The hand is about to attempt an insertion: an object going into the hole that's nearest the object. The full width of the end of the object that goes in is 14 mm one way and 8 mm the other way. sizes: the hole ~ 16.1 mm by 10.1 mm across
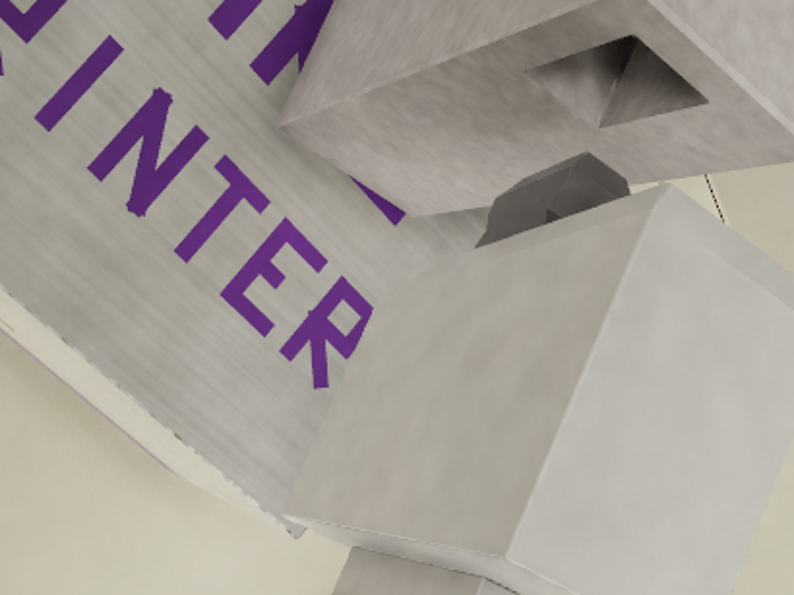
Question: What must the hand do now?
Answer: Tilt the object's tail end 5° to the far side, pivoting on its leading end. Turn it 6° clockwise, as seen from its tail end. Move the object 5.8 mm to the near side. Then slide it straight in.
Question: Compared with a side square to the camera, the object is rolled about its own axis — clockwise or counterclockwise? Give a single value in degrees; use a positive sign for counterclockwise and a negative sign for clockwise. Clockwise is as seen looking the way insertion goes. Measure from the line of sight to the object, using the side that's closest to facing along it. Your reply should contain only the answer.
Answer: -26
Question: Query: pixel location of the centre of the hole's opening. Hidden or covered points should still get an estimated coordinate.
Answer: (612, 86)
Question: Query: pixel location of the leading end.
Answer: (574, 178)
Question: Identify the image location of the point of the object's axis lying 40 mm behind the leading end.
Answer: (412, 554)
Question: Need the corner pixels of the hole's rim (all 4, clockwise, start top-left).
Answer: (523, 71), (633, 33), (711, 102), (595, 129)
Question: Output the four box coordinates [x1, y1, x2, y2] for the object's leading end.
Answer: [514, 142, 639, 208]
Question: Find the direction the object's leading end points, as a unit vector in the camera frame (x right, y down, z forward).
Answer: [0.40, -0.91, 0.12]
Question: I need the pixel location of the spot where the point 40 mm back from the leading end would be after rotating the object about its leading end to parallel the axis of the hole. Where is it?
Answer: (403, 552)
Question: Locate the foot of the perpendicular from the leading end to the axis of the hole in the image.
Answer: (581, 153)
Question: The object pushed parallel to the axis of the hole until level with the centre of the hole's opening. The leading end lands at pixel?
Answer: (603, 114)
